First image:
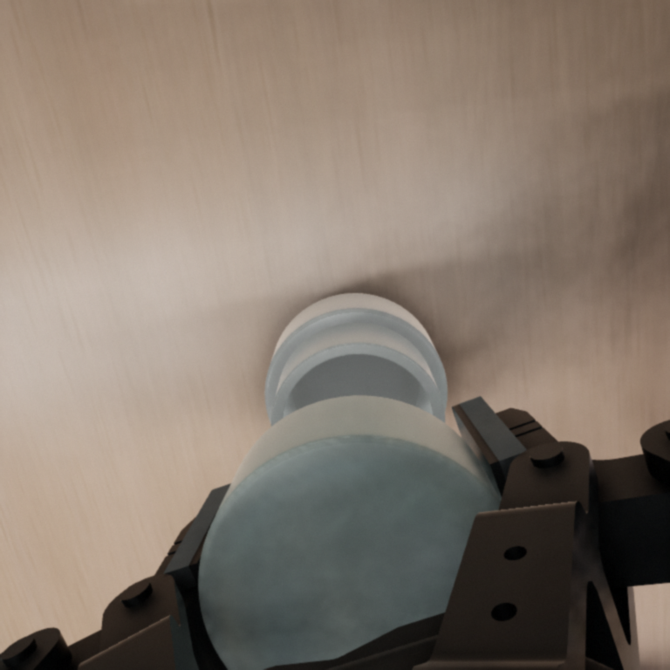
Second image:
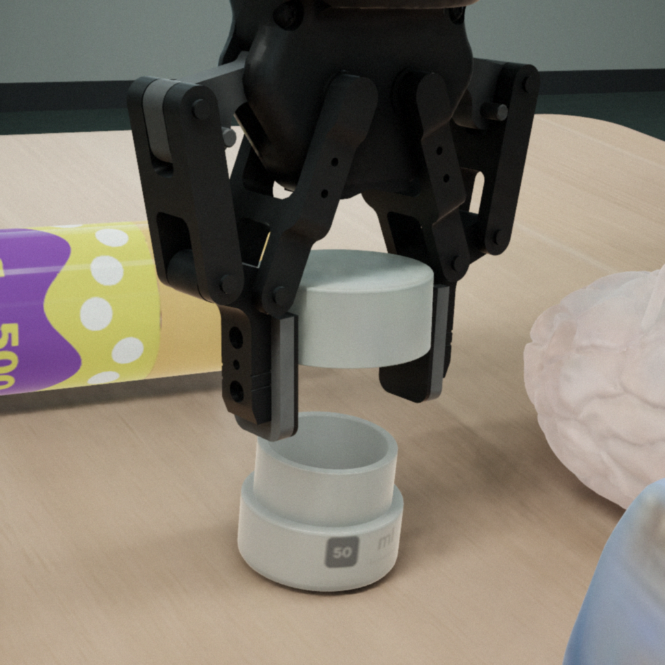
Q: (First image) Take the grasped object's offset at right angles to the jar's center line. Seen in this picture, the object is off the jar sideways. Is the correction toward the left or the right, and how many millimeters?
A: Toward the right, 1 mm

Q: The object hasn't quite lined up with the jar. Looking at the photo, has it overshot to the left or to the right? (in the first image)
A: It has overshot to the left.

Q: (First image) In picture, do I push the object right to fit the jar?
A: Yes

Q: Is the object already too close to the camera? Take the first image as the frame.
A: No

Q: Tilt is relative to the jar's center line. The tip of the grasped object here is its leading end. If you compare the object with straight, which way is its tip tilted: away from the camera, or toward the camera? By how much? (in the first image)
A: Away from the camera, 7 degrees

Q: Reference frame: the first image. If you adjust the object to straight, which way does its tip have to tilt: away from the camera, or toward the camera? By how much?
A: Toward the camera, 7 degrees
